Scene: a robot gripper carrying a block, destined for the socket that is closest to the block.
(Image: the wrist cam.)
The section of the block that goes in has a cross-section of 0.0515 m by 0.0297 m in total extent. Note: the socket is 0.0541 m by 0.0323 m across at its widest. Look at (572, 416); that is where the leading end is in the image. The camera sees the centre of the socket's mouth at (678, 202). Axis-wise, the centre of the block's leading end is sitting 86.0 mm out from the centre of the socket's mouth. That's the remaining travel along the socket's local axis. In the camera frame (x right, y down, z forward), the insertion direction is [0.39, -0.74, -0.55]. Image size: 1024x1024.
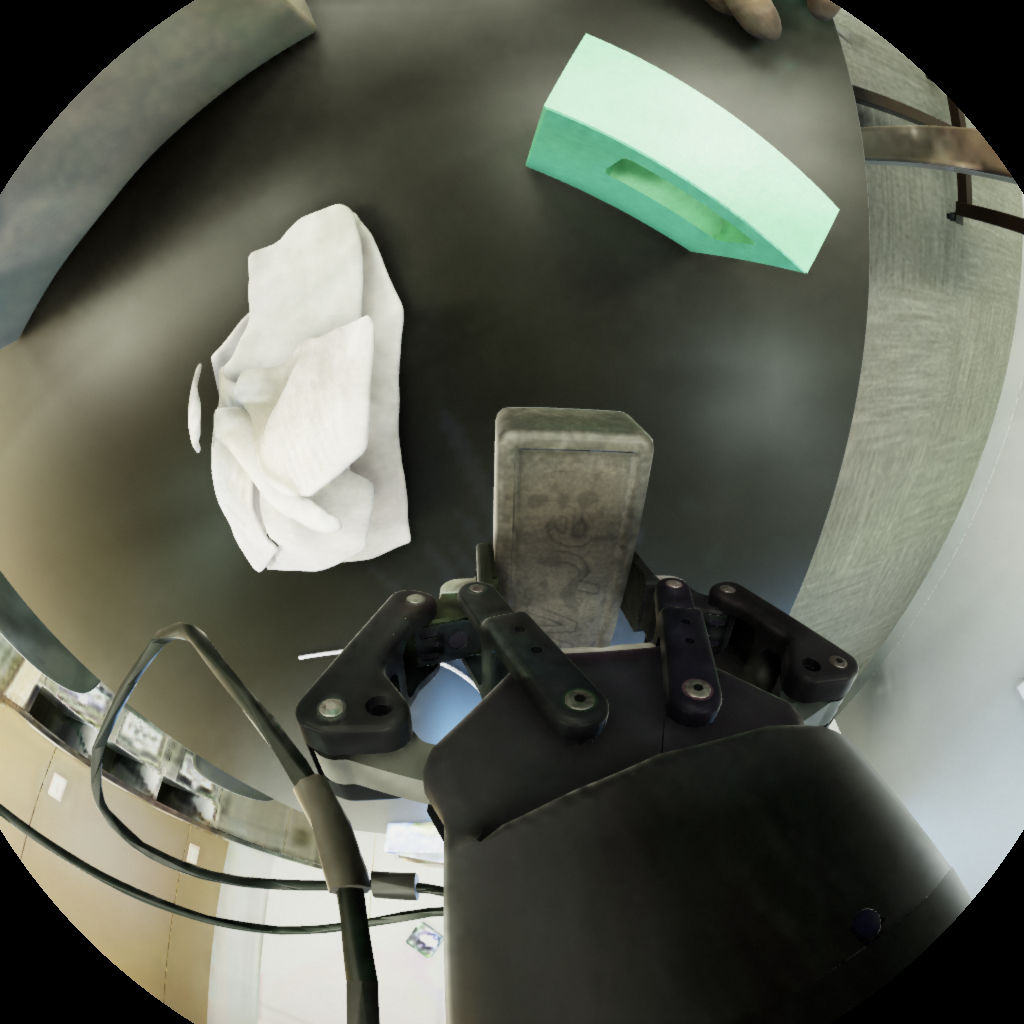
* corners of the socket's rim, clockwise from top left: (601, 171), (624, 156), (758, 245), (716, 240)
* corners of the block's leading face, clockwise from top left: (500, 404), (626, 409), (654, 432), (503, 427)
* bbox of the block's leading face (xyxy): [500, 404, 654, 432]
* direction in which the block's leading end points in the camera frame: [0.03, -0.88, -0.48]
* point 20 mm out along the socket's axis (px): (655, 247)
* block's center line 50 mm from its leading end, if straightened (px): (513, 525)
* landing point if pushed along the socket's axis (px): (694, 189)
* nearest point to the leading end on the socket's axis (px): (575, 397)

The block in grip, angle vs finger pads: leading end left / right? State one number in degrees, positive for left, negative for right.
1

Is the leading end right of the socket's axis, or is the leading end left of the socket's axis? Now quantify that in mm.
right, 2.5 mm

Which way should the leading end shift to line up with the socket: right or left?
left

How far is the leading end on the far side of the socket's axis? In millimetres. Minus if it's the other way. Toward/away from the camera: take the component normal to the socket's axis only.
-24.3

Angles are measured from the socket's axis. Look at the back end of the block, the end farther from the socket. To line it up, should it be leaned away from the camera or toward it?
Away

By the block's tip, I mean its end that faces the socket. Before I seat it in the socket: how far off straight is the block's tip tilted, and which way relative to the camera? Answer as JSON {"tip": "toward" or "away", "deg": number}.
{"tip": "away", "deg": 2}

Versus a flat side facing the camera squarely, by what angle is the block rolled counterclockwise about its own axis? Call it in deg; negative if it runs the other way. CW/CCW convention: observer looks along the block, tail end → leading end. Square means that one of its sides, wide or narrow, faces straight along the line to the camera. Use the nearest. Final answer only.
-13

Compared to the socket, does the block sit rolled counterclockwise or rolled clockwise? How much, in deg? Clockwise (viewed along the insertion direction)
0°
